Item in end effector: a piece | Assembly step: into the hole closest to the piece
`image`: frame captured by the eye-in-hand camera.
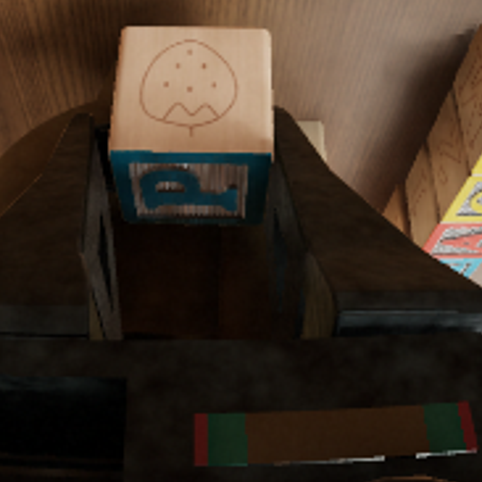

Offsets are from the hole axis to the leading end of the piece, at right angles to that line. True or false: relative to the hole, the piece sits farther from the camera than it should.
True
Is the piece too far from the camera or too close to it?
Too far from the camera, by 18 mm.
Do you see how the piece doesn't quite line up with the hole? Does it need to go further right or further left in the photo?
It needs to go further left.
